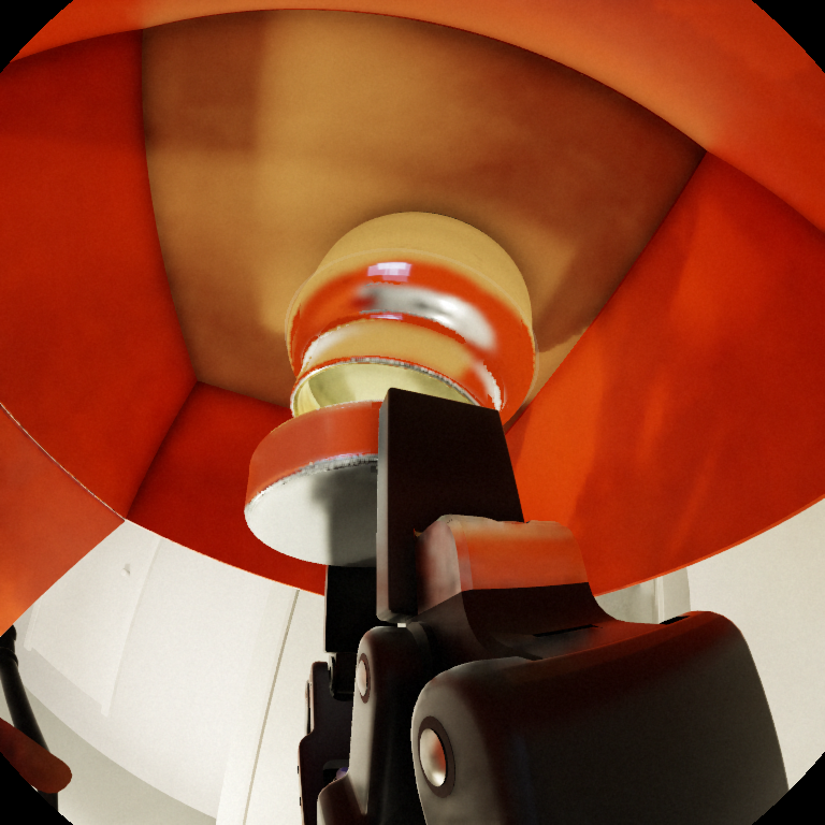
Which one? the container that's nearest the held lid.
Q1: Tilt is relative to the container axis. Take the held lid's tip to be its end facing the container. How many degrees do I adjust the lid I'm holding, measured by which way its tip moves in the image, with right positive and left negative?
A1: 15°
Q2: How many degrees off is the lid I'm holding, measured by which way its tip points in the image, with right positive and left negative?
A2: -15°
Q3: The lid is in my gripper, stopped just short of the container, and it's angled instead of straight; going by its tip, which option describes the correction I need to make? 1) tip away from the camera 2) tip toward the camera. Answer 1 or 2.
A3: 2
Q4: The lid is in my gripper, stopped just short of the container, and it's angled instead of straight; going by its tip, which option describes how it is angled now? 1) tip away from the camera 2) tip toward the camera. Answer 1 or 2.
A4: 1
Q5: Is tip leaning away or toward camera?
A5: away
